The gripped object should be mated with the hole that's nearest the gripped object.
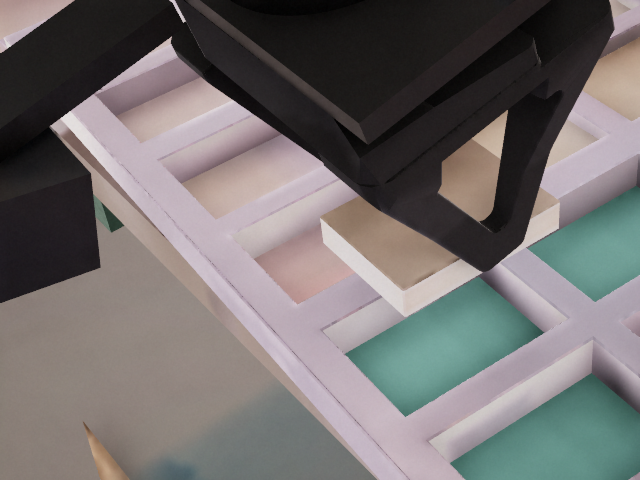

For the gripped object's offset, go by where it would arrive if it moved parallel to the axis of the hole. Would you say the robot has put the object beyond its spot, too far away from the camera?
Yes
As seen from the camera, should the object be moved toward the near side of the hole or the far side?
near
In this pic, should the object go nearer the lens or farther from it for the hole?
Nearer
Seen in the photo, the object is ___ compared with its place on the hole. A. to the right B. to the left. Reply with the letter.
A
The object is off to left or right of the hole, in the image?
Right
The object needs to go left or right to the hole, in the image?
Left
